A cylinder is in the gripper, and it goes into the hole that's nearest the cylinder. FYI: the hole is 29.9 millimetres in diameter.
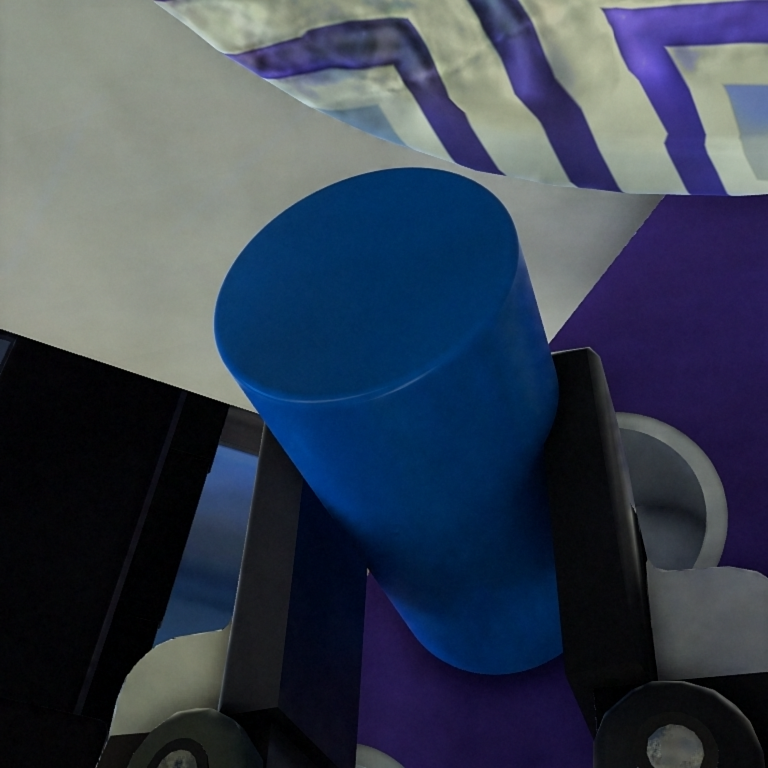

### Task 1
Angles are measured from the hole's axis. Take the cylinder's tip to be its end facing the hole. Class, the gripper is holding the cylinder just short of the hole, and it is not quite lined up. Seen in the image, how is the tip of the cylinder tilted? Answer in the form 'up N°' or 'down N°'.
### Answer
down 4°
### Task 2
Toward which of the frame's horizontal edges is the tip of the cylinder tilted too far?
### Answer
Toward the bottom edge
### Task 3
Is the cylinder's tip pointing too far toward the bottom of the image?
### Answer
Yes
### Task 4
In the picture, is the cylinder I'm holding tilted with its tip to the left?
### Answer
Yes
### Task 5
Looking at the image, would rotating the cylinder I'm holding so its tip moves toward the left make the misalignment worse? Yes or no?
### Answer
Yes
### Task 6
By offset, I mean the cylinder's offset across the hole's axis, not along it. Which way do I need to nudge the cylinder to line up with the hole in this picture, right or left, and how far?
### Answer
Right, 13.3 mm
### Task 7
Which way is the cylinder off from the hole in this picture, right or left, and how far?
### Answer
Left, 13.3 mm
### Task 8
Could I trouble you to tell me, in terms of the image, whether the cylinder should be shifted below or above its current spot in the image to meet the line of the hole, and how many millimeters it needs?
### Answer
Above, 6.7 mm
